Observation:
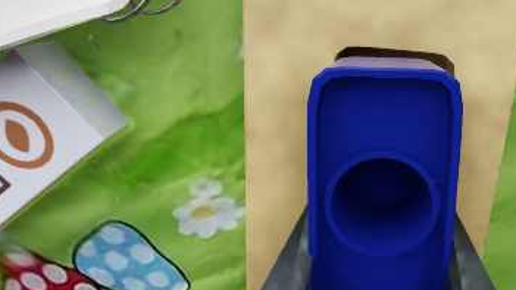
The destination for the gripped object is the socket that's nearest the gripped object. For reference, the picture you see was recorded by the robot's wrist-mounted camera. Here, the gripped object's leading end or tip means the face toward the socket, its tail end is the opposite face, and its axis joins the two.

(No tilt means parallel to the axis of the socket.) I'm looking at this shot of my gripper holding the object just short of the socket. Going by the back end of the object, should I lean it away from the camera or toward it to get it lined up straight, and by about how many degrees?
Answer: Away from the camera, 4°

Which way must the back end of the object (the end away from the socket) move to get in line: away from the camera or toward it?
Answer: Away from the camera

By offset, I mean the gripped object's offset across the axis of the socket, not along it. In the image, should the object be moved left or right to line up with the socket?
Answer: Right

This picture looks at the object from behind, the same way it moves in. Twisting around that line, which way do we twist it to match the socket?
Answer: Clockwise.

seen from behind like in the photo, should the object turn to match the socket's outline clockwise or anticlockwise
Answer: clockwise
